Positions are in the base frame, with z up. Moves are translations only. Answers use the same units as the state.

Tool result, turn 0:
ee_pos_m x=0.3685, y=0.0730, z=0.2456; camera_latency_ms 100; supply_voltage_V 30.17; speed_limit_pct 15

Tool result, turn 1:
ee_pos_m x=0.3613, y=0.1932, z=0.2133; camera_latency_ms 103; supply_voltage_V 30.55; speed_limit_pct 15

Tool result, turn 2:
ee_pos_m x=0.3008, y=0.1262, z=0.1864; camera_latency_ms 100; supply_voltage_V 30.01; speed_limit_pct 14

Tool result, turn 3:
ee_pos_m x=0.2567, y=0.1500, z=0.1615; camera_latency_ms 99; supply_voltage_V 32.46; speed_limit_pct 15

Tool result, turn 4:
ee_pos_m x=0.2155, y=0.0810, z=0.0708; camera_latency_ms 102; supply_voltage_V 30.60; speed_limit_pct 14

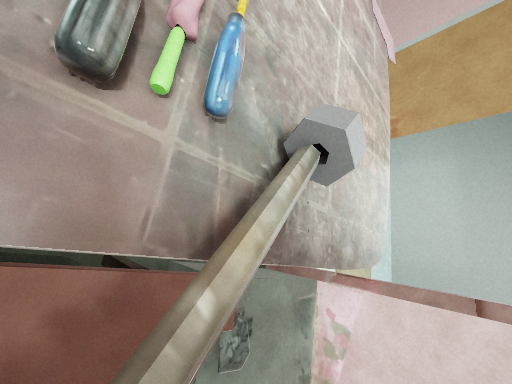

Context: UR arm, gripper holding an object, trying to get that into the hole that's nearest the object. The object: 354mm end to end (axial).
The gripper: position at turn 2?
x=0.3008, y=0.1262, z=0.1864
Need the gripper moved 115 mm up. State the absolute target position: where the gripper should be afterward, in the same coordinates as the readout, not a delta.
x=0.2155, y=0.0810, z=0.1858
